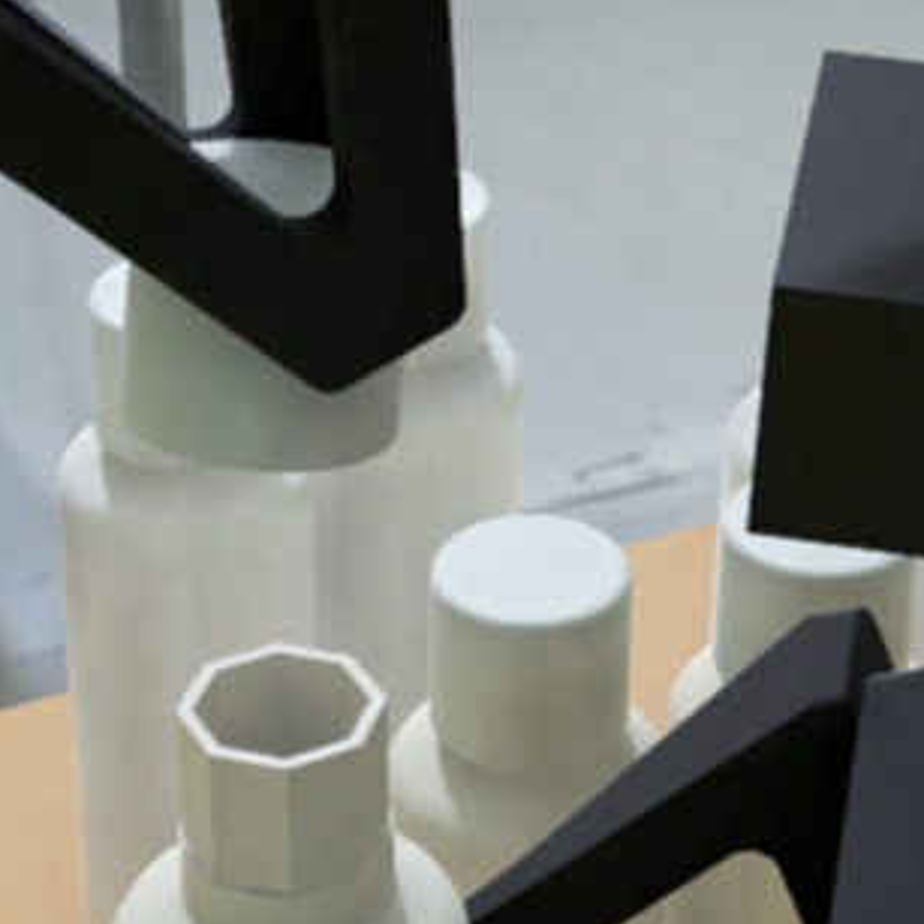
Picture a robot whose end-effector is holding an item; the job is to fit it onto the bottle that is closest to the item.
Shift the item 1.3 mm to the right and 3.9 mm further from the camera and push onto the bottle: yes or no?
No. Tilt the item's back end 6.1 degrees to the left and 11.8 degrees nearer to the camera, pivoting on its lower end. Then make that move, and slide it straight on.
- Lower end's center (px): (258, 422)
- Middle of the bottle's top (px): (282, 704)
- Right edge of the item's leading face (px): (398, 431)
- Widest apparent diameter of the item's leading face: 282 px
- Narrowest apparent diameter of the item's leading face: 99 px
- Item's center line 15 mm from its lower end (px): (271, 263)
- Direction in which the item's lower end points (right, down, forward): [-0.11, 0.93, 0.34]
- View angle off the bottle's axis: 52.8 degrees
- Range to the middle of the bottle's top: 33.3 cm
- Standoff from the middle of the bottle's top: 34.7 mm
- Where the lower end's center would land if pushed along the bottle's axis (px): (268, 730)
